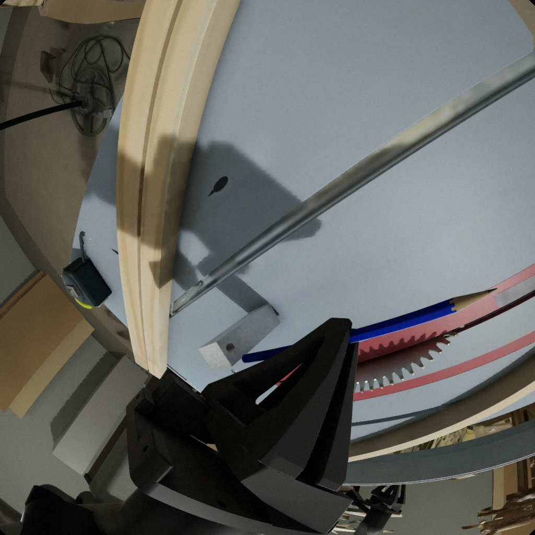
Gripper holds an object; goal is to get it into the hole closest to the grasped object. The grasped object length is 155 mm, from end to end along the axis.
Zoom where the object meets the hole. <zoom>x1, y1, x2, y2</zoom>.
<zoom>200, 330, 300, 430</zoom>
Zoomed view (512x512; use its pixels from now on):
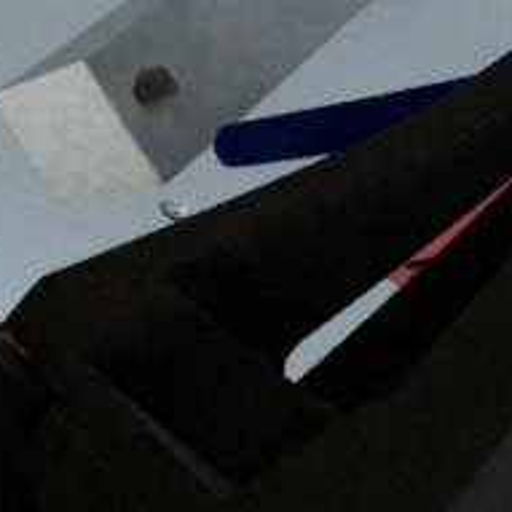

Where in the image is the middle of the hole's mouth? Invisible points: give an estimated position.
(156, 92)

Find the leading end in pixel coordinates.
(225, 147)

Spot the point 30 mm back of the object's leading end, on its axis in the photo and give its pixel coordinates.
(381, 120)

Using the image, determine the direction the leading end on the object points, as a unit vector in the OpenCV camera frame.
[-0.68, 0.36, 0.64]

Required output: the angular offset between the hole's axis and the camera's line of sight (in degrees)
38°

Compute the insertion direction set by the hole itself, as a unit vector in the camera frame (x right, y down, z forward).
[-0.68, 0.42, 0.60]

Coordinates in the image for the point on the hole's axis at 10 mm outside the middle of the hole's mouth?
(200, 77)

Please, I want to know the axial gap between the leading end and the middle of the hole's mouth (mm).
7.4 mm

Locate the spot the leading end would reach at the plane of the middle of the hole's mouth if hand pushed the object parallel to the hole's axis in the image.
(192, 156)

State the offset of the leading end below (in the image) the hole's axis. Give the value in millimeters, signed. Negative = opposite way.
10.1

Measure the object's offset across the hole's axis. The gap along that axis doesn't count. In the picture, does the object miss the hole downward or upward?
It misses downward in the picture.

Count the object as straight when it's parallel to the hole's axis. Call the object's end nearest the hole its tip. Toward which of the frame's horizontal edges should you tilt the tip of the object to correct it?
Toward the bottom edge

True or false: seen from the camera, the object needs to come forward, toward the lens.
True

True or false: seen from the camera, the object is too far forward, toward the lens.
False

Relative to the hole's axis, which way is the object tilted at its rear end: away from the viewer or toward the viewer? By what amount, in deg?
Toward, 1°

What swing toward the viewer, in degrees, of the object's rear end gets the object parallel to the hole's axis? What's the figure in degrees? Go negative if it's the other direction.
-1
